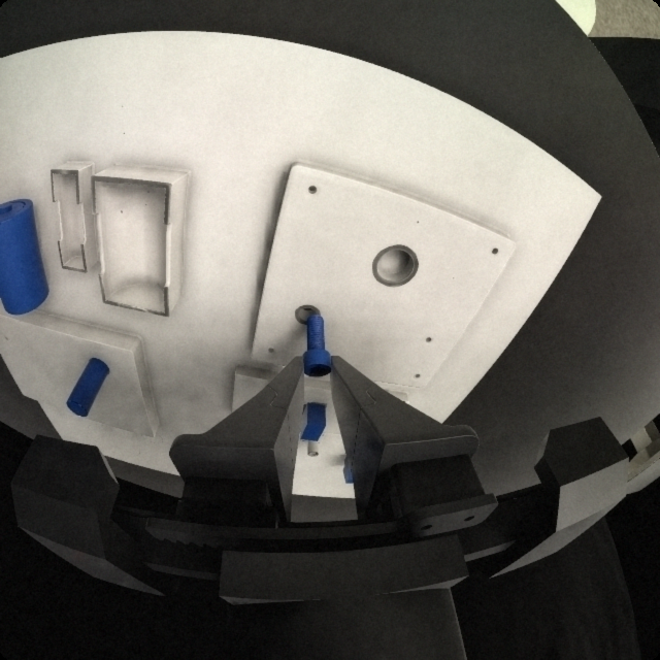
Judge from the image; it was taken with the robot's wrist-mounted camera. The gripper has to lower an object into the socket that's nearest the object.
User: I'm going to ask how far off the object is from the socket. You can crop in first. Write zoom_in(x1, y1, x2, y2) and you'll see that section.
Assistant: zoom_in(260, 280, 370, 390)
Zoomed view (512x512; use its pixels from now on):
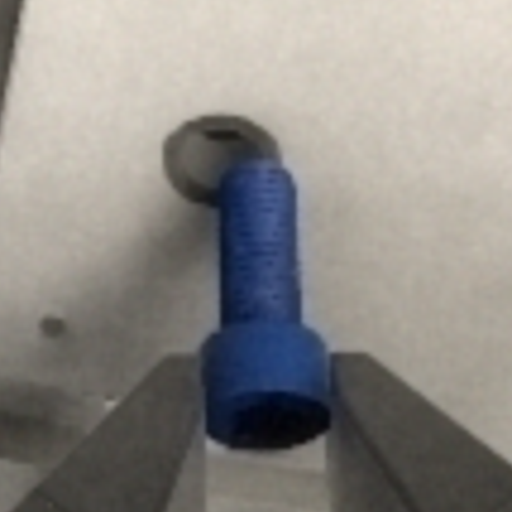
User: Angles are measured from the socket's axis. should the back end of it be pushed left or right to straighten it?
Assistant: left
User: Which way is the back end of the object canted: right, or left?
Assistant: It's canted right.
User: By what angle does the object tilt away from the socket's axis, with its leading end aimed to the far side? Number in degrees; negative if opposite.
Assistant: -15
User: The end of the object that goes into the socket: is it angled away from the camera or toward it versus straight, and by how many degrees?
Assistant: Toward the camera, 15°
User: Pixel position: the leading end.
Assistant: [256, 183]
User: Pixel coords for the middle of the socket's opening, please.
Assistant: [222, 162]
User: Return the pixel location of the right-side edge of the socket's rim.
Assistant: [263, 163]
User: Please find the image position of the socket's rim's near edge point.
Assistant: [222, 128]
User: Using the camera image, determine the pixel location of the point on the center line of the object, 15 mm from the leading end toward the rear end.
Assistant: [261, 305]
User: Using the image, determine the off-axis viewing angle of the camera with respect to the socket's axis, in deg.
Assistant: 38
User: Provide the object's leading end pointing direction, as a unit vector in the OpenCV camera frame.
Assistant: [-0.06, -0.82, 0.57]
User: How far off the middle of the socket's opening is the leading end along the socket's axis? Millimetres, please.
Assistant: 3.5 mm
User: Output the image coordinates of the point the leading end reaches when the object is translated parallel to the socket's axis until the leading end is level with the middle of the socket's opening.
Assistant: [256, 163]
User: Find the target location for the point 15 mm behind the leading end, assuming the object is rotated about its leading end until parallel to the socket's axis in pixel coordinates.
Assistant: [257, 279]
